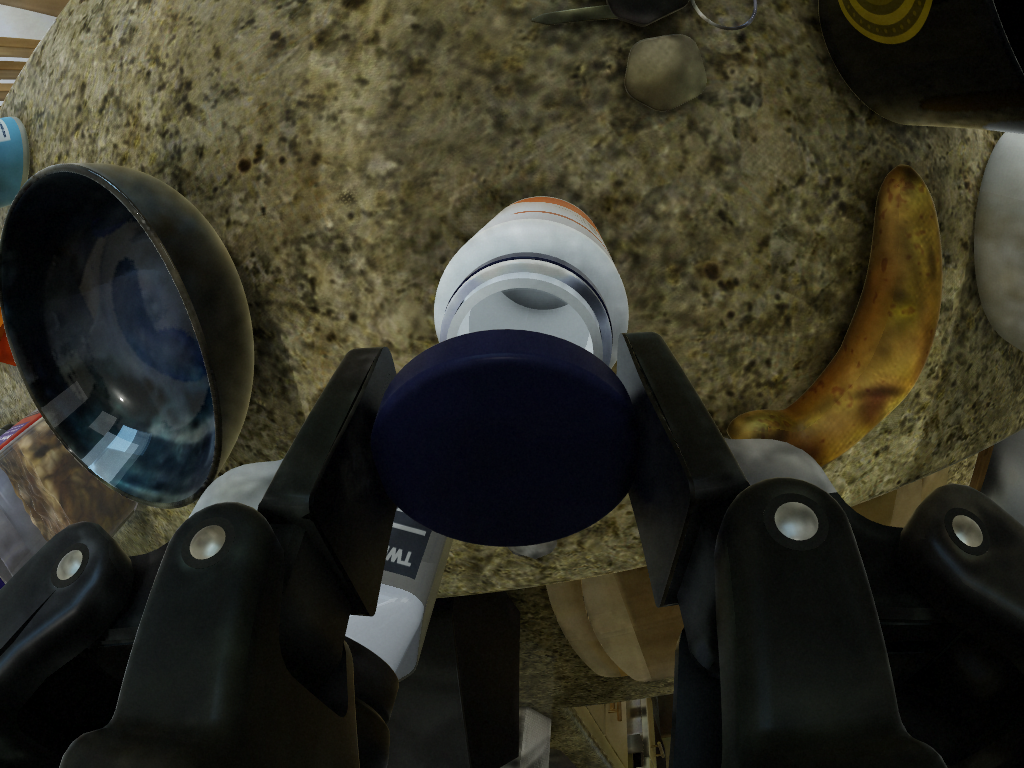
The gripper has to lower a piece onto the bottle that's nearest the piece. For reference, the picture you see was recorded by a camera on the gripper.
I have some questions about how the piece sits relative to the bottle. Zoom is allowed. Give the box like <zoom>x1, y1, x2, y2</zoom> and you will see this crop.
<zoom>280, 200, 770, 690</zoom>
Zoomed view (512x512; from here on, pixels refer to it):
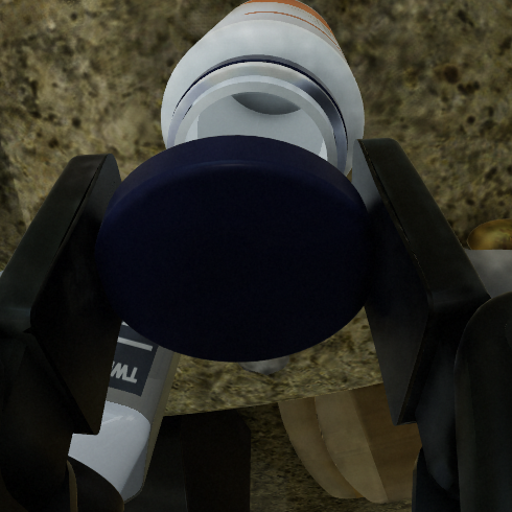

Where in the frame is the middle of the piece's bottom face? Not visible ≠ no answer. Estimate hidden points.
(236, 252)

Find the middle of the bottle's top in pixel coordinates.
(254, 162)

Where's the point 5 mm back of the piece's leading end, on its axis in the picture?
(236, 277)

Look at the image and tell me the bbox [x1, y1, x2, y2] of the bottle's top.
[172, 81, 337, 232]

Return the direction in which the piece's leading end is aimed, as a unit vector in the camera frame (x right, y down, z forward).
[-0.01, -0.60, 0.80]

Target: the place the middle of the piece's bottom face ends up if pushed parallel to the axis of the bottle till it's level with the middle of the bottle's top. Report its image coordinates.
(254, 162)

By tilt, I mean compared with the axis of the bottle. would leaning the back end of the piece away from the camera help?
no

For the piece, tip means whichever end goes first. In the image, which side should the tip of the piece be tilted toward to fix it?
Right

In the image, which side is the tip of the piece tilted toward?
Left
